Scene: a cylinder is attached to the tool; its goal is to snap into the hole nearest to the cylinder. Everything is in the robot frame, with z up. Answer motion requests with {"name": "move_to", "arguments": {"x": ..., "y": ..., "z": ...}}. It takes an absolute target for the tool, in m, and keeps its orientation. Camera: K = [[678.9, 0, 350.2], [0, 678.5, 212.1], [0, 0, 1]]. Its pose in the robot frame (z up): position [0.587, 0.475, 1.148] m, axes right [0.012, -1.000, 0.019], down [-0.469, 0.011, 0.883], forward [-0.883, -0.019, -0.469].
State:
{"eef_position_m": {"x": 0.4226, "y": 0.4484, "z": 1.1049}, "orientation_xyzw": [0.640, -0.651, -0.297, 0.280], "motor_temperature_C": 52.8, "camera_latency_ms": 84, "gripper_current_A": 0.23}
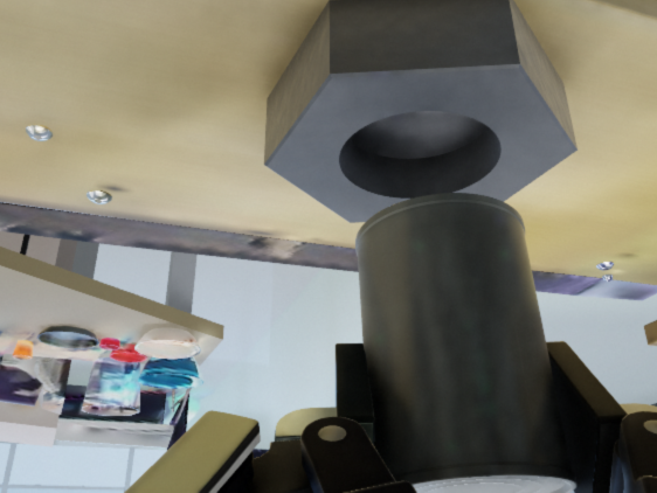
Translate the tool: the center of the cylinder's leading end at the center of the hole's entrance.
{"name": "move_to", "arguments": {"x": 0.4188, "y": 0.4513, "z": 1.0785}}

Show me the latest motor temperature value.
52.8 C

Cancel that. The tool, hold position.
{"name": "move_to", "arguments": {"x": 0.4226, "y": 0.4484, "z": 1.1049}}
